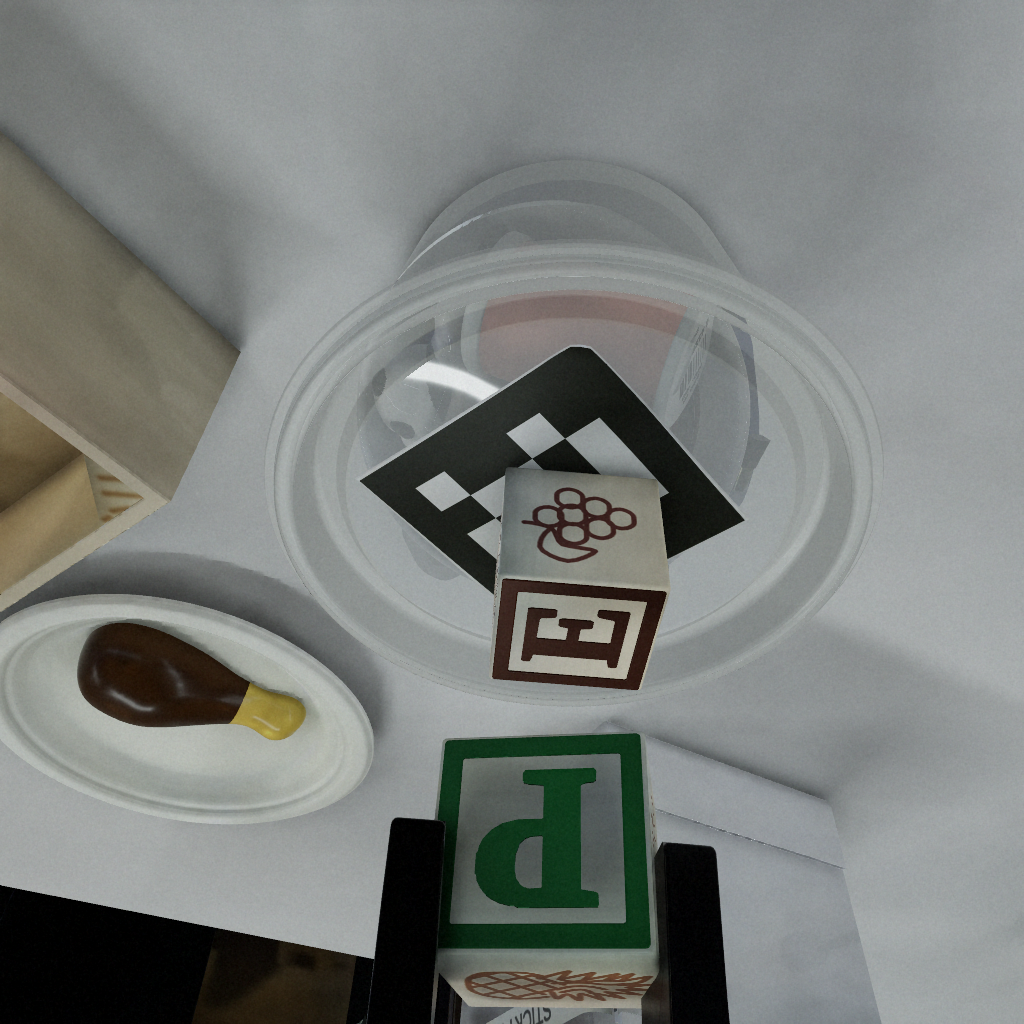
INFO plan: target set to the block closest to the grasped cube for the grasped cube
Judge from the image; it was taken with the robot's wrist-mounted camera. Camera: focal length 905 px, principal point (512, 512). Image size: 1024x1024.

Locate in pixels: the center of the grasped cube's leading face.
(555, 775)

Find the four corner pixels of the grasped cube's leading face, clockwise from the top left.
(441, 735), (644, 728), (655, 810), (481, 814)

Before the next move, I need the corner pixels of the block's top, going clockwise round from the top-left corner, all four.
(498, 575), (673, 590), (641, 693), (487, 681)

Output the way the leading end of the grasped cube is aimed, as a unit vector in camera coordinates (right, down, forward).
[0.05, -0.76, 0.64]

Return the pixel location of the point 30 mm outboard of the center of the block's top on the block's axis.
(577, 789)

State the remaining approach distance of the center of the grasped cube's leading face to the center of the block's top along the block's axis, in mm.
29 mm

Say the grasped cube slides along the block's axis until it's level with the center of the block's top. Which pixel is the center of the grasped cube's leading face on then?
(555, 631)

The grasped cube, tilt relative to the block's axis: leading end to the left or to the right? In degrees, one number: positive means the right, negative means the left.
1

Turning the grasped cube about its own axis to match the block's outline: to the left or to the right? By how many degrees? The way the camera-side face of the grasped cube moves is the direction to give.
14 degrees right

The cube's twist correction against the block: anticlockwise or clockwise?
The twist correction is clockwise.

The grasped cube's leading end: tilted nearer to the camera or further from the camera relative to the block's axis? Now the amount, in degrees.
7 degrees nearer

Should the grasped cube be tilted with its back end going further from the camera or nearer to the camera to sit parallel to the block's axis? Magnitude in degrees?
7 degrees nearer

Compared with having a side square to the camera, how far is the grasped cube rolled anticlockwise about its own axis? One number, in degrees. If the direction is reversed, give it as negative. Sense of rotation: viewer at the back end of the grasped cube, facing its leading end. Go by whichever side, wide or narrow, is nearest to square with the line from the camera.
8

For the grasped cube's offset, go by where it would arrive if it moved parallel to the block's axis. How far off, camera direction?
2 mm too close to the camera.

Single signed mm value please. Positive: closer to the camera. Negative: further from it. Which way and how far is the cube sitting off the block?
2
